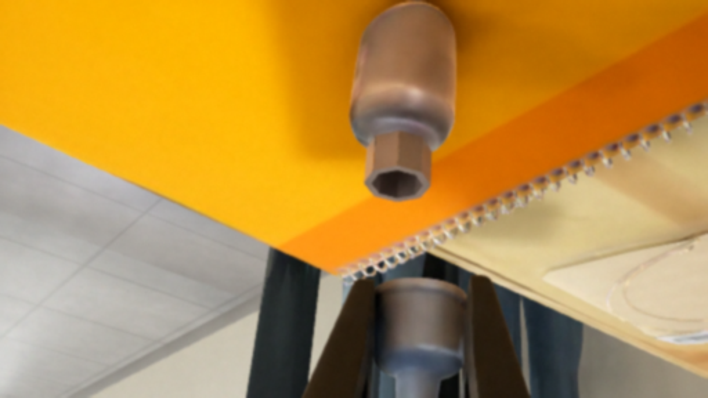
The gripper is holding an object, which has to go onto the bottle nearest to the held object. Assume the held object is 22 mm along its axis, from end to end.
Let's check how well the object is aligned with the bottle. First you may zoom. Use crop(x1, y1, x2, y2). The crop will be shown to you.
crop(270, 28, 640, 398)
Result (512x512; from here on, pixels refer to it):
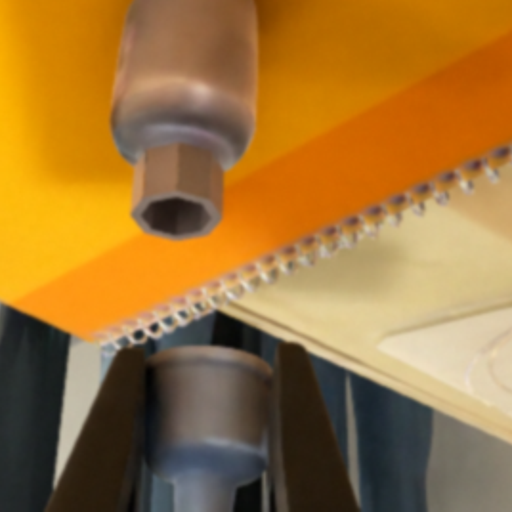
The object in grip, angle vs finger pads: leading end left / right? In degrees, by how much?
1° left
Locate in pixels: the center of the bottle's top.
(176, 217)
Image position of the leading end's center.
(206, 371)
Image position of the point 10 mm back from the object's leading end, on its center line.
(204, 445)
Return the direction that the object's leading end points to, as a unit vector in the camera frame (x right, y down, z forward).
[0.08, -0.85, 0.52]
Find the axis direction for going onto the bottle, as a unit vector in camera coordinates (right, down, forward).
[0.08, -0.85, 0.52]
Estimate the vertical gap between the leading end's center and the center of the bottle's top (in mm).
22.2
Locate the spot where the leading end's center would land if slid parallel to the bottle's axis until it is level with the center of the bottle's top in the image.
(211, 227)
